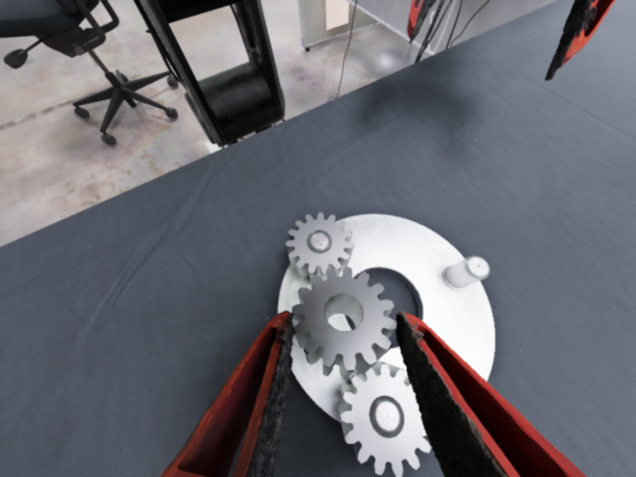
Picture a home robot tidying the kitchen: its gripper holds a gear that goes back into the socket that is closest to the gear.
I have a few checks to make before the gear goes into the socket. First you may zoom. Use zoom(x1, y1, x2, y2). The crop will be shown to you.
zoom(230, 217, 490, 477)
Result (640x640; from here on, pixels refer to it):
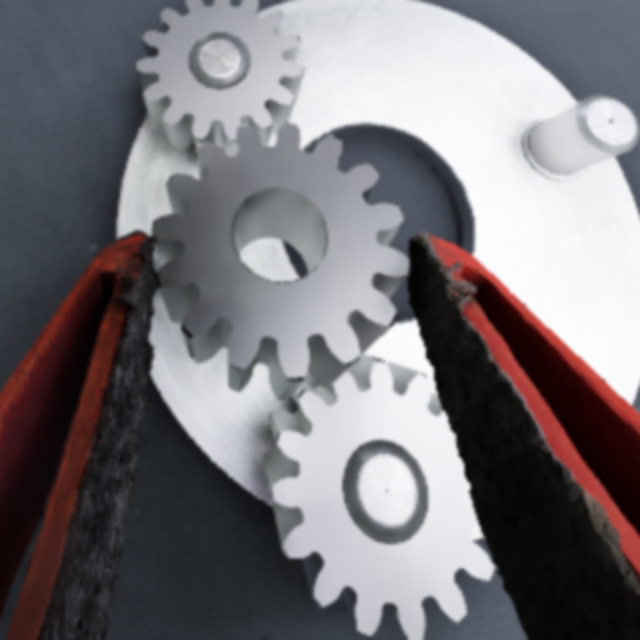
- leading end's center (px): (270, 276)
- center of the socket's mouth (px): (375, 216)
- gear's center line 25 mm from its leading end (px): (279, 233)
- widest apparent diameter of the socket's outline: 208 px
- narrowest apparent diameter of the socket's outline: 183 px
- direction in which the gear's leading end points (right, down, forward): [0.02, 0.60, 0.80]
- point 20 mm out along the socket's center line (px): (395, 203)
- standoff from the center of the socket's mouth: 3.2 cm
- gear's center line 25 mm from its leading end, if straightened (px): (280, 268)
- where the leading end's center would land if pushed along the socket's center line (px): (262, 283)
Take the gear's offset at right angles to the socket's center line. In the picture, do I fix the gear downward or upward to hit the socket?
Fix it upward in the picture.
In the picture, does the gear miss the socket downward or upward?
It misses downward in the picture.
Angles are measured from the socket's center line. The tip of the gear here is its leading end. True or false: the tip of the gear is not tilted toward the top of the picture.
True
